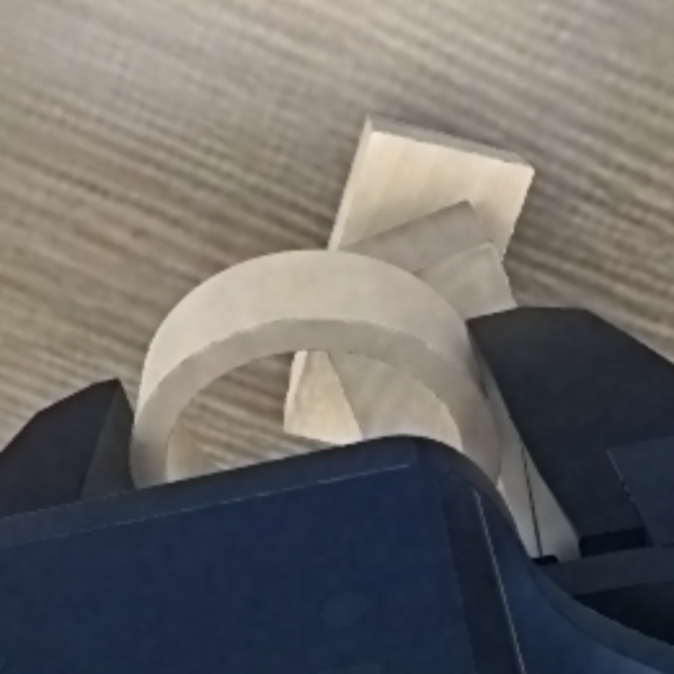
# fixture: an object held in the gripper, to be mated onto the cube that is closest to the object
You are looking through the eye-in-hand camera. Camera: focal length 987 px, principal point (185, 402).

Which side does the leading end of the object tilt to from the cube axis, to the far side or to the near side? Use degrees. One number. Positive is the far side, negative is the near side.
-14

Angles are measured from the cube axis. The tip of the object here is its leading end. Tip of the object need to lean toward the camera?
No

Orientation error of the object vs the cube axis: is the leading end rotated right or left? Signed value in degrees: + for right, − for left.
-1

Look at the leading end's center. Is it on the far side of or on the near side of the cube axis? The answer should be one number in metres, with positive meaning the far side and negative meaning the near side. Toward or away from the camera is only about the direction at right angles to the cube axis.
-0.0090

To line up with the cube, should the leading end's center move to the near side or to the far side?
Far side

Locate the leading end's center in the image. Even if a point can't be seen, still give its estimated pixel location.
(308, 395)

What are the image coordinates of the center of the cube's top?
(430, 359)

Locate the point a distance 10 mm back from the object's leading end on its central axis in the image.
(311, 444)

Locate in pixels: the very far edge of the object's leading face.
(327, 517)

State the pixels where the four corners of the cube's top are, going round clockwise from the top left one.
(305, 309), (497, 238), (554, 407), (370, 467)

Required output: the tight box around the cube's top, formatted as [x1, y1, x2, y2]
[305, 238, 554, 467]

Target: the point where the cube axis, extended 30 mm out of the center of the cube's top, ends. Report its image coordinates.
(451, 441)

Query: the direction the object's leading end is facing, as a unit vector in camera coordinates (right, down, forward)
[0.06, -0.59, 0.80]

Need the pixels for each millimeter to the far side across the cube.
6.0

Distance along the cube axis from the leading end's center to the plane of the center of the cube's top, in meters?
0.0312 m

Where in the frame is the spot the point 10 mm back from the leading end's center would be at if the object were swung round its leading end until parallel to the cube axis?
(306, 427)

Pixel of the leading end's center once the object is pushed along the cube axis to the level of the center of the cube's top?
(312, 317)
